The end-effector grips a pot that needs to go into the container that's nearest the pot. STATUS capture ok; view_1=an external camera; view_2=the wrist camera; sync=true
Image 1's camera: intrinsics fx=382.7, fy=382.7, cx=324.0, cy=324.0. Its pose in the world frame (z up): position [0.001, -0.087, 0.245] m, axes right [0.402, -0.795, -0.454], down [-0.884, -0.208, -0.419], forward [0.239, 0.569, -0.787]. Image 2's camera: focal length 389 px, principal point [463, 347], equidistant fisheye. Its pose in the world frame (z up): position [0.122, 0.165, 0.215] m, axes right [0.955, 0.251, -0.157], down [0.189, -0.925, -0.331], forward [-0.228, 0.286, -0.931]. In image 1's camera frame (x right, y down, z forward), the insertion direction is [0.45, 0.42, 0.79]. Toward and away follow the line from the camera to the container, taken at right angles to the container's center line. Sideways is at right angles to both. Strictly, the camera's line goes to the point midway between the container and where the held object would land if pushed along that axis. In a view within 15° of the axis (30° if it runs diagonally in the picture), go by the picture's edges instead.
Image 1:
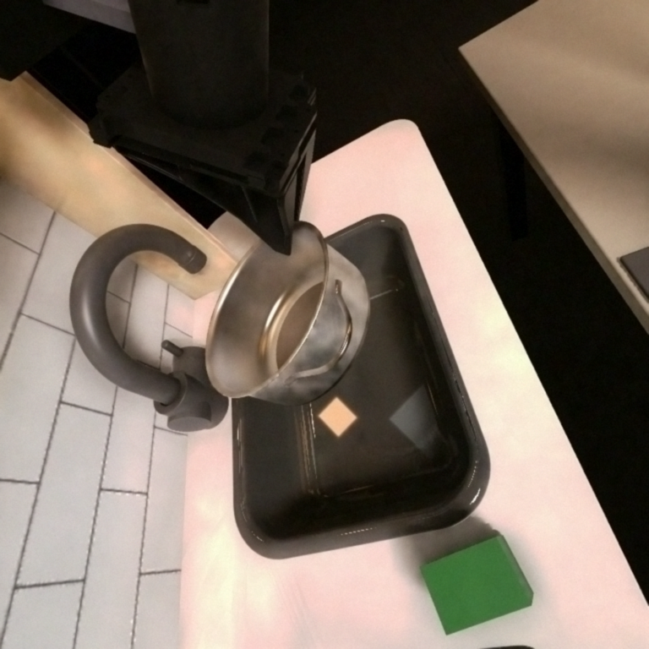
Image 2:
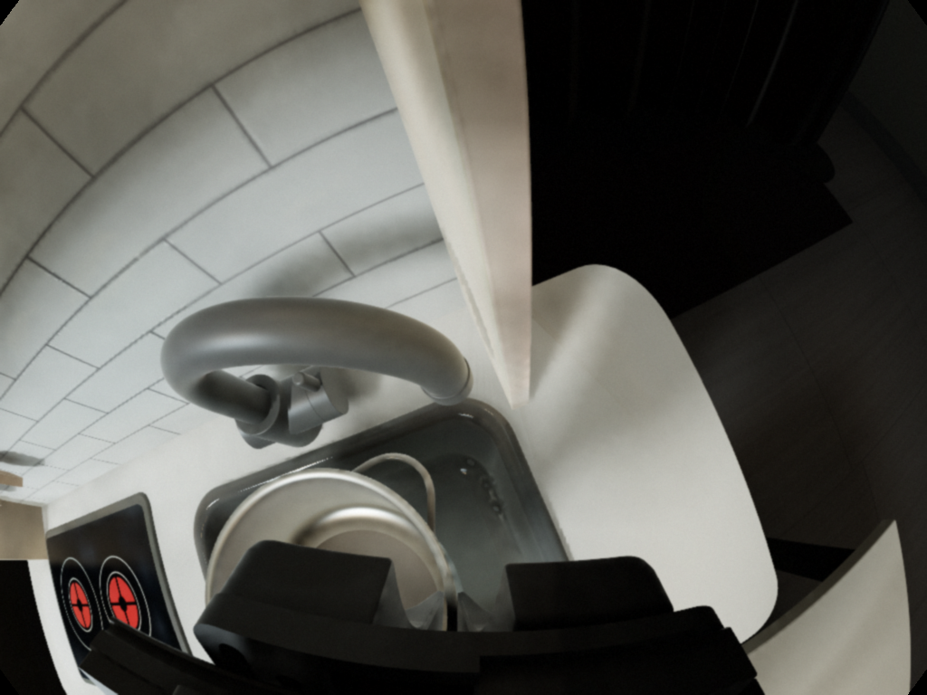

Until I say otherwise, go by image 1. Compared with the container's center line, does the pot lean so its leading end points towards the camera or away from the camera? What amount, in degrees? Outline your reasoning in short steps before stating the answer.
If it were straight, the pot would be seen about 38° from end-on
It's seen about 52° from end-on
Its tail end leans 52 - 38 = 14° away from the camera, so its leading end points towards the camera
Answer: 14 degrees towards

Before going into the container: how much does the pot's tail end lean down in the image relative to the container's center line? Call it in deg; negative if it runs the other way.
10

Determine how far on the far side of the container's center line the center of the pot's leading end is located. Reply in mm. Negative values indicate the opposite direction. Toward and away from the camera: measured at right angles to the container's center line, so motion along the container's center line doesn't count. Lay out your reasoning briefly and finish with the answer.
Image 1: leading end at [314, 332], container at [326, 361]
Image 2: leading end at [361, 605], container at [351, 595]
Let g be the gap along the axis, d the offset away from image 1's camera, and s the offset downward in image 1
s ≈ -11.2 mm
In image 1 it looks 19.9 mm out along the axis: 0.56 g + 0.83 d + 0.03 s = 19.9
In image 2 it looks -1.1 mm out along the axis: 0.5 g - 0.81 d + 0.31 s = -1.1
Solving: g = 21.1 mm, d = 10.1 mm
Answer: 10.1

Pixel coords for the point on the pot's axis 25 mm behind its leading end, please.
[288, 319]

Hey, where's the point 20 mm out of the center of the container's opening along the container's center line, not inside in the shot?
[313, 352]

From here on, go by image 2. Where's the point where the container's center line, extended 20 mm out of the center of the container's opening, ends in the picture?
[336, 604]

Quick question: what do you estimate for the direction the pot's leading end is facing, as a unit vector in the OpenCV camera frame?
[0.18, 0.58, 0.79]

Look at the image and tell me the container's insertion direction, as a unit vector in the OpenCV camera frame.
[0.16, 0.33, 0.93]

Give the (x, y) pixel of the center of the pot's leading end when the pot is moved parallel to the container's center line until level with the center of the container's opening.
[375, 595]

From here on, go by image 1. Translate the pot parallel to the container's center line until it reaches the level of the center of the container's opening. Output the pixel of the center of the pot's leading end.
[327, 343]

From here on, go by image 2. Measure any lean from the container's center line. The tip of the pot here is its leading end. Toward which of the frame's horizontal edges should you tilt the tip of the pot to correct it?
Toward the top edge

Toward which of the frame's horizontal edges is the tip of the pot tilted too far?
Toward the bottom edge

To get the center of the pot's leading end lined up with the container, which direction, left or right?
left
